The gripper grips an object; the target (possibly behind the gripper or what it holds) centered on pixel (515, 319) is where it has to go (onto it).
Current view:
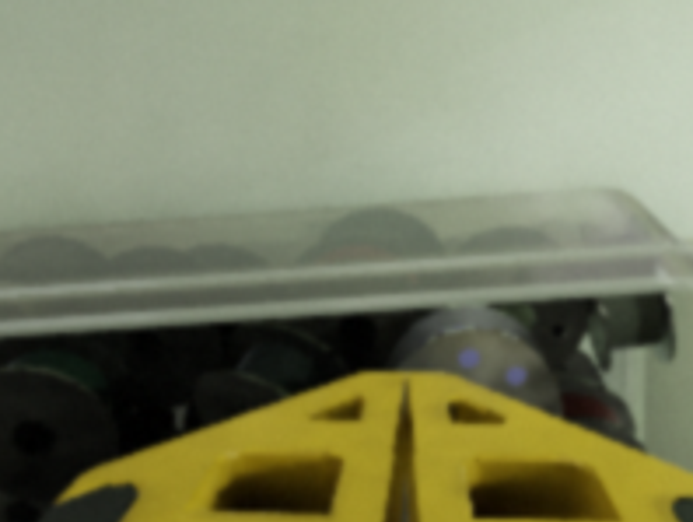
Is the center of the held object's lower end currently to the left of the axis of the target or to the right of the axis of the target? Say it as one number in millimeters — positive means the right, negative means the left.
-7.9

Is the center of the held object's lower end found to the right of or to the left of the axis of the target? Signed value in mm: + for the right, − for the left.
-7.9

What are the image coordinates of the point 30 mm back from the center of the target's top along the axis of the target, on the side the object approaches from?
(550, 470)

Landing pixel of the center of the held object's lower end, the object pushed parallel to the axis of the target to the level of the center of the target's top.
(459, 324)

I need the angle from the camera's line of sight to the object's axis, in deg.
24

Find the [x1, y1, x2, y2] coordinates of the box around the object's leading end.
[385, 305, 548, 460]

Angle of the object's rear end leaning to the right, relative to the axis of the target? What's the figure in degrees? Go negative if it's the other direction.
3

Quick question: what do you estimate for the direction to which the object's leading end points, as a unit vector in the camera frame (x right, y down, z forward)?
[0.00, -0.14, 0.99]

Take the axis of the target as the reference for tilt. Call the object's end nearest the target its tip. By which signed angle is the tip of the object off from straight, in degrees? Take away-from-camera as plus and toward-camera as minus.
+13°

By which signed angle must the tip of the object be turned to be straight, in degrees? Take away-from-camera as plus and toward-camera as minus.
-13°
